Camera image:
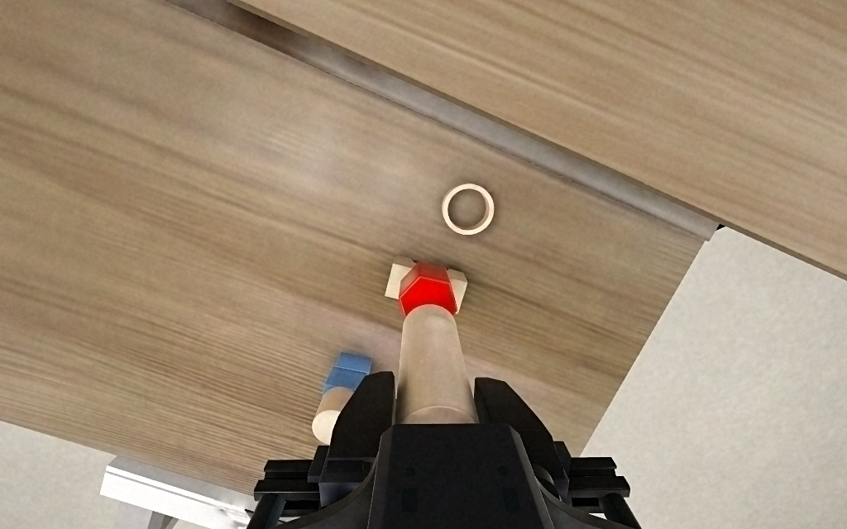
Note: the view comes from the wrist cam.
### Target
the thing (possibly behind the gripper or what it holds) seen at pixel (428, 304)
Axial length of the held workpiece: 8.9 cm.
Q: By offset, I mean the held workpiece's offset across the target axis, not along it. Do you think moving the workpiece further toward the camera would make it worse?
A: Yes

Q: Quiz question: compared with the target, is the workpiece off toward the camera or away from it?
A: Toward it
